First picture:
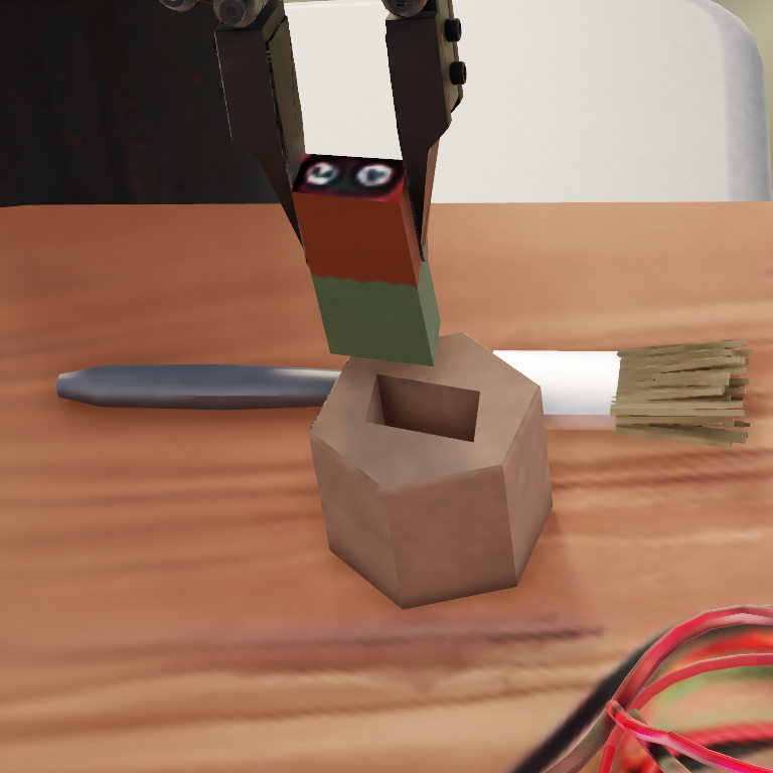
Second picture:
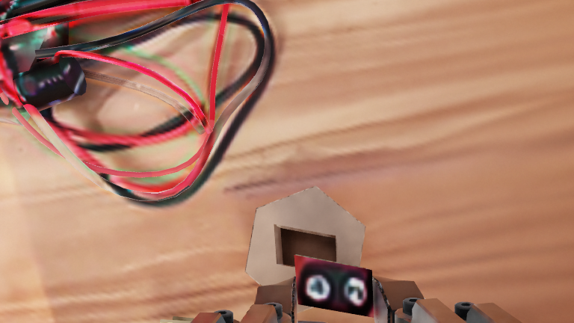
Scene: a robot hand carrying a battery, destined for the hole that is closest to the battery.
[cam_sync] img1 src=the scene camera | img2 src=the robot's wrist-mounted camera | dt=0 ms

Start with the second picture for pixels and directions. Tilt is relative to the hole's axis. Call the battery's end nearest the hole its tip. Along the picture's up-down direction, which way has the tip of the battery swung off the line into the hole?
Upward

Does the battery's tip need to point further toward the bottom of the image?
Yes

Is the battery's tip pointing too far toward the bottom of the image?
No

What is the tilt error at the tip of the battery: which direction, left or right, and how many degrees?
Left, 4°

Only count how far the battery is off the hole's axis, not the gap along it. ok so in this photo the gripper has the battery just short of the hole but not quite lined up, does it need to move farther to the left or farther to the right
farther to the left

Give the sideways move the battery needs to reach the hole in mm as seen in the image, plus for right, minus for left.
-10.2 mm

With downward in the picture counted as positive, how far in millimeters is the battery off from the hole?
+12.7 mm
